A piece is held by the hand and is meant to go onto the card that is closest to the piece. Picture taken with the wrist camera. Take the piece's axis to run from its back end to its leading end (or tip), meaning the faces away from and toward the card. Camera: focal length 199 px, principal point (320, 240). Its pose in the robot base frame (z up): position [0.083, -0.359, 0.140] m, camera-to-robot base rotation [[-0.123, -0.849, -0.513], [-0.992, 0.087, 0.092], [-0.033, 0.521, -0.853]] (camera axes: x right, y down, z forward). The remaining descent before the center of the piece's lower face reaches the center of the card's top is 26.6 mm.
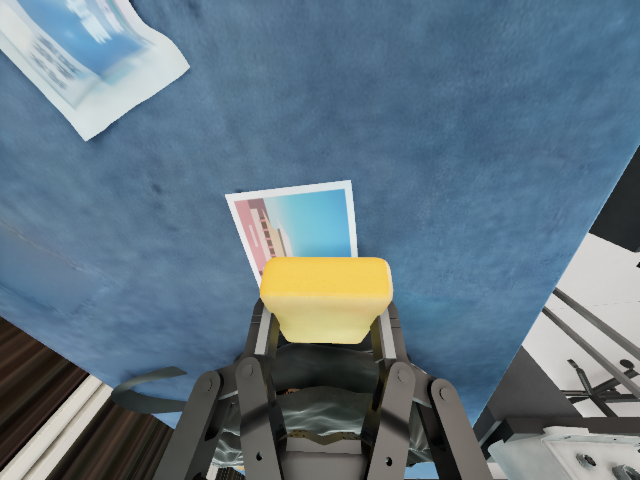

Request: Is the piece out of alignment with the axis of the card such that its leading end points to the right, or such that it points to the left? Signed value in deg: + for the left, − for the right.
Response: +2

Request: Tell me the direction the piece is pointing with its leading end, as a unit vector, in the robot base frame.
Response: [0.35, -0.04, -0.93]

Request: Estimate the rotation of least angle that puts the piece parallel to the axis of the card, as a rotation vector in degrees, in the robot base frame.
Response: [2, 21, 0]

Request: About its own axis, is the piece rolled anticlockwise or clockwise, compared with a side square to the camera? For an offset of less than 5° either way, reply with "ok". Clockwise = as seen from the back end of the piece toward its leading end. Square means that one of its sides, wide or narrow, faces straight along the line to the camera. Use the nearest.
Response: ok
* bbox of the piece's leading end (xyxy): [269, 253, 383, 313]
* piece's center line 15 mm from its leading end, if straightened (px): (324, 307)

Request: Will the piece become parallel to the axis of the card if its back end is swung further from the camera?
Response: no

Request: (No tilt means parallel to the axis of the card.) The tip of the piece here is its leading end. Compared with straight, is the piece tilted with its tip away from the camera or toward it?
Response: It's tilted with its tip toward the camera.

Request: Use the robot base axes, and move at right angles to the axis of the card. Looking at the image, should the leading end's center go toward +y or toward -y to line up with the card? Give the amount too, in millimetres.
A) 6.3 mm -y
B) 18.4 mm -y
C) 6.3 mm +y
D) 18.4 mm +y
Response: D
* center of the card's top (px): (303, 264)

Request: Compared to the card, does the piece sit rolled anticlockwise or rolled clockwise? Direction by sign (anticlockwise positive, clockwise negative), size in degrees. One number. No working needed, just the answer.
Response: -7

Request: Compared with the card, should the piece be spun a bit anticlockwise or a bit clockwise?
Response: anticlockwise

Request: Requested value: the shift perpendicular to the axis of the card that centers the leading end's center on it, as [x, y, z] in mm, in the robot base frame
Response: [6.8, 18.4, 0.0]
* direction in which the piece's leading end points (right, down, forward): [0.02, -0.79, 0.61]
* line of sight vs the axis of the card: 39°
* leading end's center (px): (324, 291)
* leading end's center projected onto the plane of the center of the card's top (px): (325, 269)
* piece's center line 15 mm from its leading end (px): (324, 311)

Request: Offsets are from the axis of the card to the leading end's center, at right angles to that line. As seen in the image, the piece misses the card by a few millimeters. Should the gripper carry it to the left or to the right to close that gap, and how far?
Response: To the left, 19.4 mm

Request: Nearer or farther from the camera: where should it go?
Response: nearer

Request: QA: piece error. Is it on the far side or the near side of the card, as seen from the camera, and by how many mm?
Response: Far side, 2.9 mm
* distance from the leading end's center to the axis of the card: 19.6 mm
